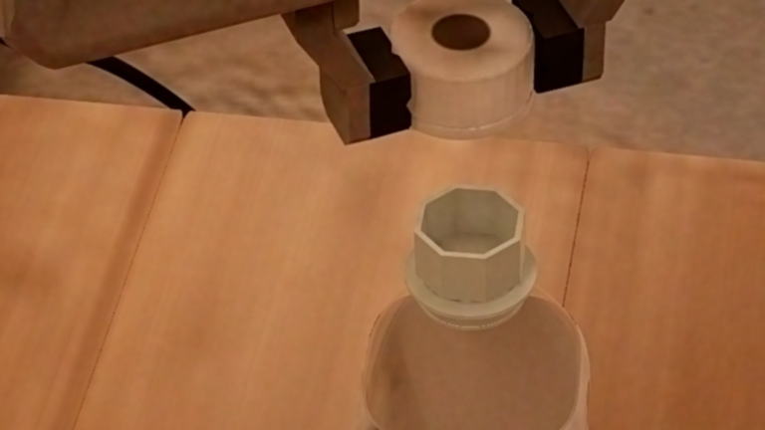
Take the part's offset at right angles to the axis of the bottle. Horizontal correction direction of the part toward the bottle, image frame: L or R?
R
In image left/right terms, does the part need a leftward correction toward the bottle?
No
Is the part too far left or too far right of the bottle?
left
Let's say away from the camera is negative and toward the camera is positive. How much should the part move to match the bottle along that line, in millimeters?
-0.7 mm
